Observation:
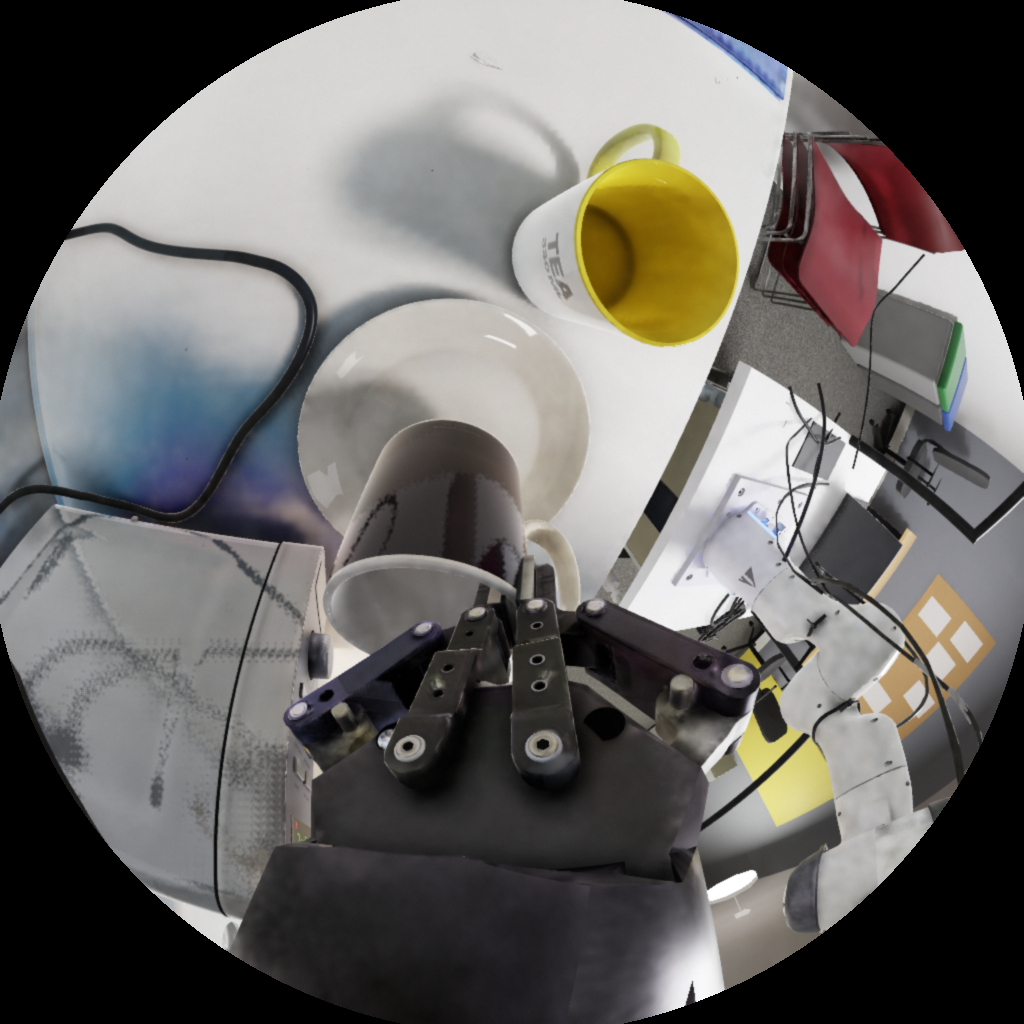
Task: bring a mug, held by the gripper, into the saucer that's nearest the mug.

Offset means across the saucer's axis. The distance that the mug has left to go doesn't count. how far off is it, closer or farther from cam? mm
farther, 10.2 mm

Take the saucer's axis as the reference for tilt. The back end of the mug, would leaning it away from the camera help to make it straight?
No

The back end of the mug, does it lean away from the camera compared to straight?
Yes

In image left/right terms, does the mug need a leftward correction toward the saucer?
No

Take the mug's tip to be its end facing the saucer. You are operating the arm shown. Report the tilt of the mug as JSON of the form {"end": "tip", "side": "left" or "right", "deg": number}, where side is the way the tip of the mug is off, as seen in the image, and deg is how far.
{"end": "tip", "side": "right", "deg": 12}
